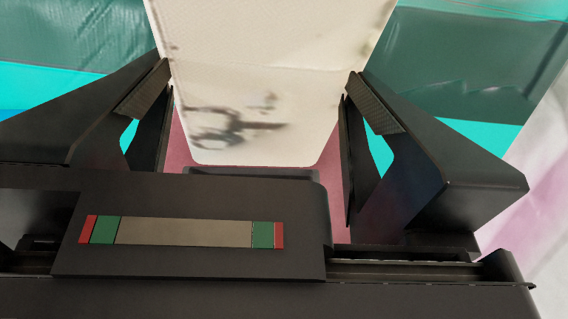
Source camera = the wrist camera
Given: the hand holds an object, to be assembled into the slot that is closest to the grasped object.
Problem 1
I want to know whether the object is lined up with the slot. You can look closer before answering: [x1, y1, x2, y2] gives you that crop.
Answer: [120, 0, 430, 310]
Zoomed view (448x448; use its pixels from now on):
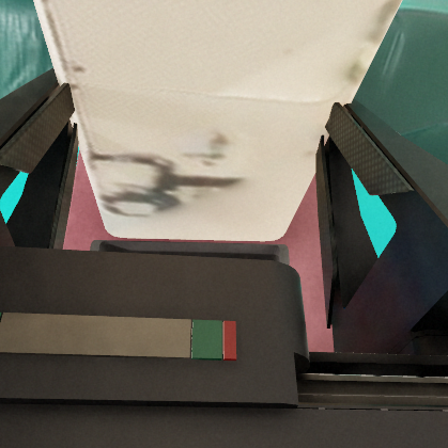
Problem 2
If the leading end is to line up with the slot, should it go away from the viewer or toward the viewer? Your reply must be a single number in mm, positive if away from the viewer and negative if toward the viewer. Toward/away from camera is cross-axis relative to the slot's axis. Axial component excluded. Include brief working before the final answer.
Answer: Leading end at [196, 234], slot at [191, 253]
Gap along the axis ≈ 8.5 mm
Pushed straight in, it lands at [196, 244]
Its miss has a component of 9.3 px away from the viewer
Scale that way ≈ 2.12 px/mm
Offset = 9.3 / 2.12 = 4.4 mm
Final answer: -4.4
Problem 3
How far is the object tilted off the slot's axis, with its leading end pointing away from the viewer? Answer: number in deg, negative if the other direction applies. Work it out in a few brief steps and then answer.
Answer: Leading end at [196, 234]
50 mm back along its center line: [204, 164]
If it were straight, that would be at [200, 155]
The difference has a component of 8.6 px toward the viewer
At about 2.51 px/mm, that's 8.6 / 2.51 = 3.4 mm
Its back end leans asin(3.4 / 50) = 4° that way, so its leading end points away from the viewer
Final answer: 4
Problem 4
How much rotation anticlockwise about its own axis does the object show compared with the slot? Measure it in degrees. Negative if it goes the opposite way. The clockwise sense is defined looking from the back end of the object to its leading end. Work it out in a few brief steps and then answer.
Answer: Across its leading end, its midline runs from [115, 232] to [274, 236]
Matched to the slot, that would run from [115, 231] to [274, 237]
So it's rolled about 1° anticlockwise
Final answer: 1
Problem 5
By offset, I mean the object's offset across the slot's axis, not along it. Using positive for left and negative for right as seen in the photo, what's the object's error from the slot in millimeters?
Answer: -1.9 mm
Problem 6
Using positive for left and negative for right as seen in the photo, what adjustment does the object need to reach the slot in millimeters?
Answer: +1.9 mm
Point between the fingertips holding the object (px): [205, 104]
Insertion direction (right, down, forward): [-0.09, 0.51, 0.86]
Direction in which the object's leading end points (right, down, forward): [-0.12, 0.45, 0.89]
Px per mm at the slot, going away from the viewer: 2.1
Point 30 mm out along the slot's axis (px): [192, 214]
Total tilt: 4°
